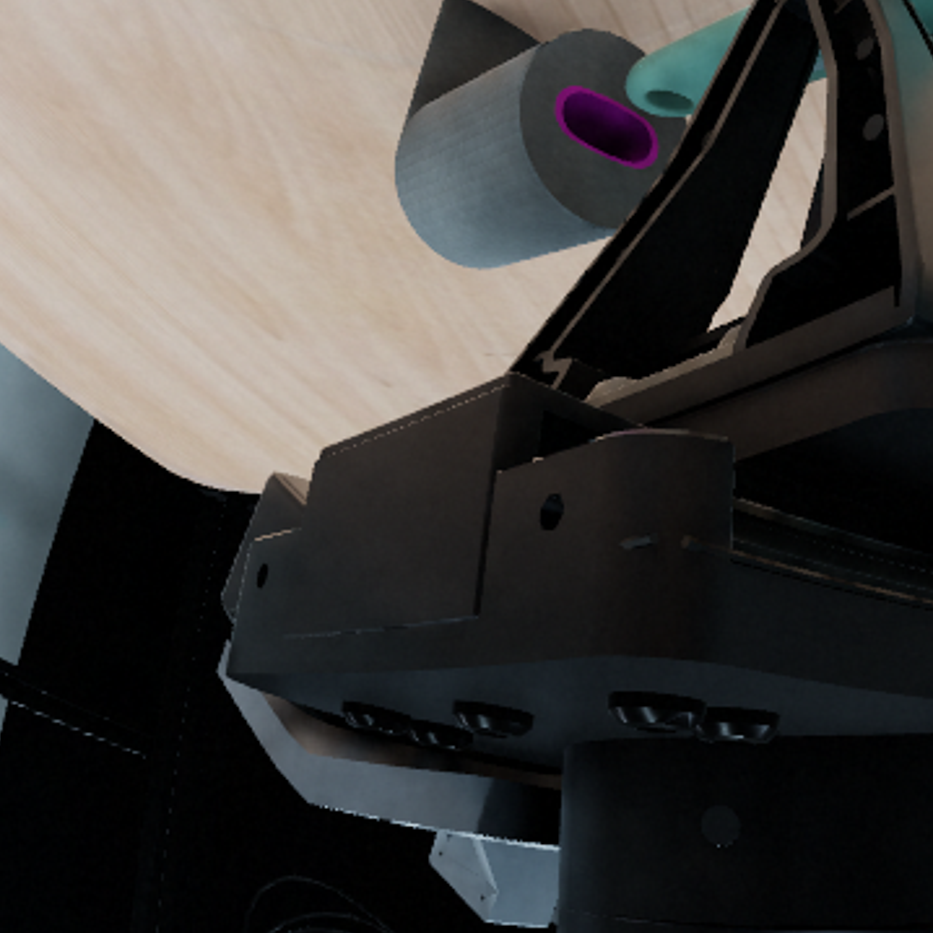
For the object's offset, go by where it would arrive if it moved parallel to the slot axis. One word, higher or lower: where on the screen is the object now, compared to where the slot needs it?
higher
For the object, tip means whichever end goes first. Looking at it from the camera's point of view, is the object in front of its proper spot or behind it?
behind
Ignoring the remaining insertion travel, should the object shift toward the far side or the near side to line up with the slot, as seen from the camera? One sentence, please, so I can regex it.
It should shift toward the near side.
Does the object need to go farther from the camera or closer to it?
Closer to the camera, by 2.6 mm.
